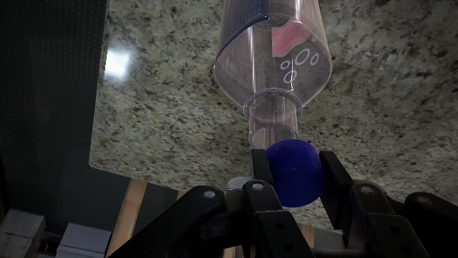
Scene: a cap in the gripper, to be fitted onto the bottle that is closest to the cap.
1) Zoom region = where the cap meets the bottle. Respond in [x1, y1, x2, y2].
[220, 100, 350, 230]
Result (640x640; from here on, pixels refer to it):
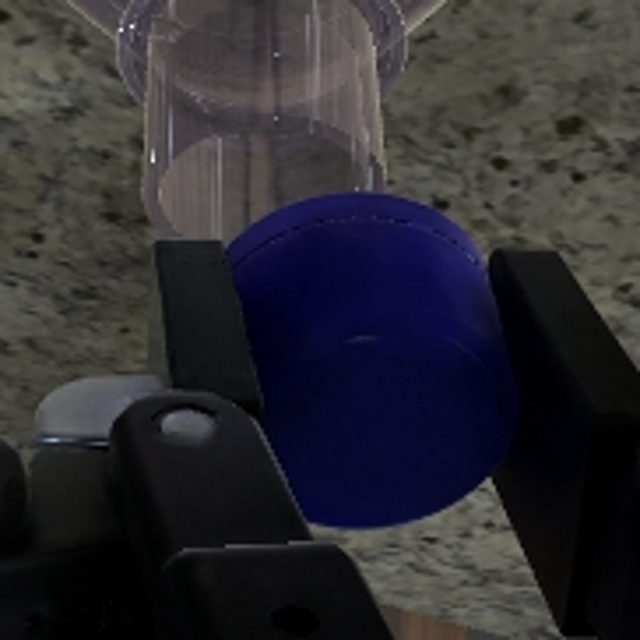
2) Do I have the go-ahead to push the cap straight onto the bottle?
Not yet. Swing the cap's rear end 5 deg left and 12 deg farther from the camera, pivoting on its leading end. Shift the cap 8 mm left and 10 mm closer to the camera. Then guide it straight on.
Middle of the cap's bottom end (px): (344, 303)
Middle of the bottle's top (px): (263, 196)
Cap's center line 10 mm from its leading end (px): (356, 370)
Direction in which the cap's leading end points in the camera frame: [0.02, -0.59, 0.81]
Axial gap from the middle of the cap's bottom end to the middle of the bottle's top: 6 mm
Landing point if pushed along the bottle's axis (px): (341, 254)
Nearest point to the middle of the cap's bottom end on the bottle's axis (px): (264, 245)
